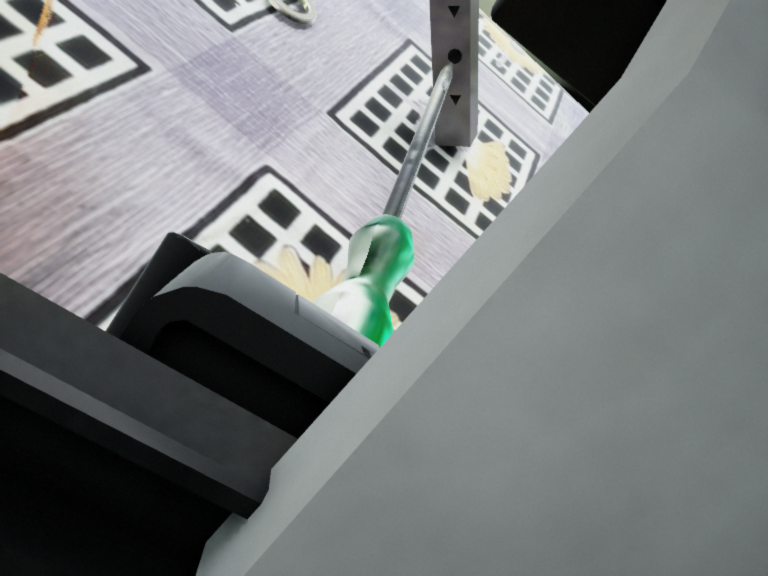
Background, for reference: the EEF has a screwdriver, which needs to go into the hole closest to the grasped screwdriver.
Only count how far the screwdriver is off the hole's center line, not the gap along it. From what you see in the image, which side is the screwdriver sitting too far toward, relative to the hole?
The left
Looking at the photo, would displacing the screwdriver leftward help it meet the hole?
No
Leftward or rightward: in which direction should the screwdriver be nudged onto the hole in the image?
Rightward
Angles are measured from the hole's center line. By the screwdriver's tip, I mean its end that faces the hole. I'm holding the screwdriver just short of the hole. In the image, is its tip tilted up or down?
Up
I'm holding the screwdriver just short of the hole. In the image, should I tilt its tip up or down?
Down
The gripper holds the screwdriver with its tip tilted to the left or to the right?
The tip is tilted to the left.
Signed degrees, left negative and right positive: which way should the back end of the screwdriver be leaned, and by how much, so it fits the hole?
-6°
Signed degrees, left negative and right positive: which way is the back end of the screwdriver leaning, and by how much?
+6°
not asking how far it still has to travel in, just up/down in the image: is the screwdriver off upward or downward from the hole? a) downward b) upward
a
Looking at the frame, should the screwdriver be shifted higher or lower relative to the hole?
Higher
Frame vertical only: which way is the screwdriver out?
Toward the bottom
